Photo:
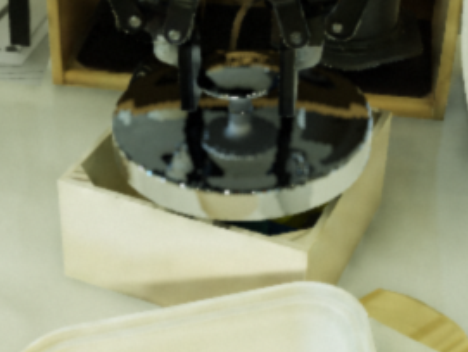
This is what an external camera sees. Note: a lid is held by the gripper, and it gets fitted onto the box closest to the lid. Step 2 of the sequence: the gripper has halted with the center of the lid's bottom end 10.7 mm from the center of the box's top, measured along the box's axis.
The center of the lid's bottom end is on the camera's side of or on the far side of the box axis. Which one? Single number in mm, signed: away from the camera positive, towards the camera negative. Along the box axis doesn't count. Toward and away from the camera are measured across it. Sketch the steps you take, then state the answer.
Leading end at (240, 141), box at (231, 144)
Gap along the axis ≈ 10.7 mm
Pushed straight on, it lands at (239, 158)
Its miss has a component of 13.8 px towards the camera
Scale that way ≈ 1.12 px/mm
Offset = 13.8 / 1.12 = 12.3 mm
Answer: -12.3

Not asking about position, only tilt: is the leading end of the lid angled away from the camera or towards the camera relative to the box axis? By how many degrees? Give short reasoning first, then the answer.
Leading end at (240, 141)
30 mm back along its center line: (239, 90)
If it were straight, that would be at (242, 89)
The difference has a component of 0.5 px towards the camera
At about 1.08 px/mm, that's 0.5 / 1.08 = 0.5 mm
Its tail end leans asin(0.5 / 30) = 1° that way, so its leading end points away from the camera
Answer: 1° away

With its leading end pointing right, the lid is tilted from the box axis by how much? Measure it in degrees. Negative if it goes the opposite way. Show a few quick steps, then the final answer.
Leading end at (240, 141)
30 mm back along its center line: (239, 90)
If it were straight, that would be at (242, 89)
The difference has a component of 2.9 px left
At about 2.08 px/mm, that's 2.9 / 2.08 = 1.4 mm
Its tail end leans asin(1.4 / 30) = 3° that way, so its leading end points right
Answer: 3
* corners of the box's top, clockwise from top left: (170, 59), (392, 111), (310, 254), (56, 180)
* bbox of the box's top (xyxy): [56, 59, 392, 254]
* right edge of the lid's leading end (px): (370, 140)
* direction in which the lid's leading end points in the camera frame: [0.07, 0.82, 0.57]
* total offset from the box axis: 13.2 mm
